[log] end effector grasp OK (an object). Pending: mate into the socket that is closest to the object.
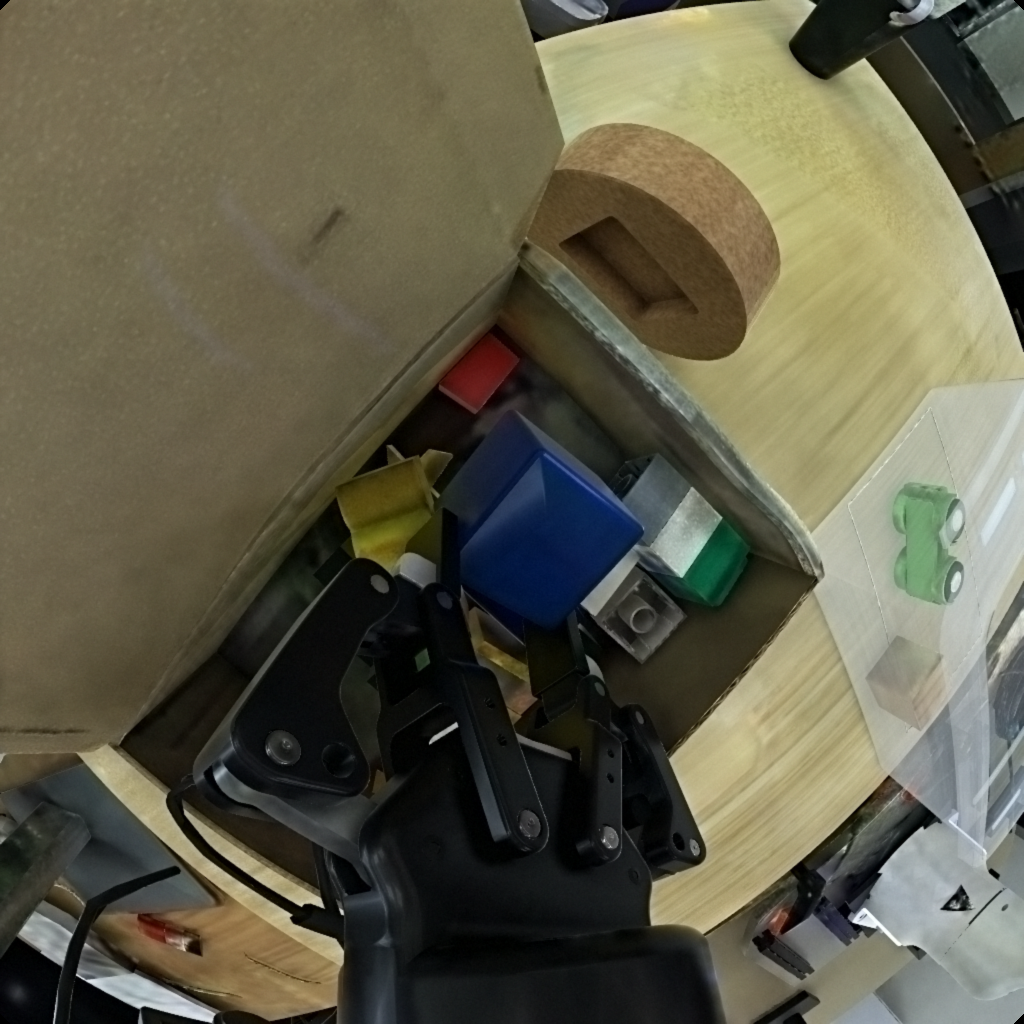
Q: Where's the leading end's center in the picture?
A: (576, 464)
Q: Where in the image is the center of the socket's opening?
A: (625, 274)
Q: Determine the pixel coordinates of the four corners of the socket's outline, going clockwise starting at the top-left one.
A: (556, 244), (612, 214), (701, 313), (635, 321)
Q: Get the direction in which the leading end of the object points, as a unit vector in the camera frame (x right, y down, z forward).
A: [0.63, -0.74, -0.23]
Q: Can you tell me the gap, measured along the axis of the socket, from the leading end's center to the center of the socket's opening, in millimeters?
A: 75.8 mm
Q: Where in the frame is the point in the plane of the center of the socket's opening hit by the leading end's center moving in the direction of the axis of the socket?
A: (691, 304)
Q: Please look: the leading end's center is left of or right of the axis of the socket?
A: right
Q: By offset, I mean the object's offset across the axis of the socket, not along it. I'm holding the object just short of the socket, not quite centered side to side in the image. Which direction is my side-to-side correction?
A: Leftward.
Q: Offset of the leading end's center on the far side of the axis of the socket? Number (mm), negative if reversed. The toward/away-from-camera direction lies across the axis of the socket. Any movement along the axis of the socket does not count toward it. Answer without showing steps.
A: -11.8
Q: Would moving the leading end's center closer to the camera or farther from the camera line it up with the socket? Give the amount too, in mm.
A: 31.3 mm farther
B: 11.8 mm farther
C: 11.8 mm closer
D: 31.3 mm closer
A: B
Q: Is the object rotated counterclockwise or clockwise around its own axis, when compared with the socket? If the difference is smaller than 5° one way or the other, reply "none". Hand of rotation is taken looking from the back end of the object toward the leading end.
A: none
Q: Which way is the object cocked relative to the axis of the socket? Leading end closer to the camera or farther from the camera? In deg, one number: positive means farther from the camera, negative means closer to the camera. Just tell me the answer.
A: -13
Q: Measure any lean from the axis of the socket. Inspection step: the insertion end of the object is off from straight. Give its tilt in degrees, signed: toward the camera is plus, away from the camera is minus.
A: 13°
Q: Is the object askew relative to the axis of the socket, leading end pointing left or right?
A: right
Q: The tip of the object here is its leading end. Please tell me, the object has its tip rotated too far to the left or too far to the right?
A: Too far to the right.
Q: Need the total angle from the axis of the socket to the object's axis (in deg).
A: 14°
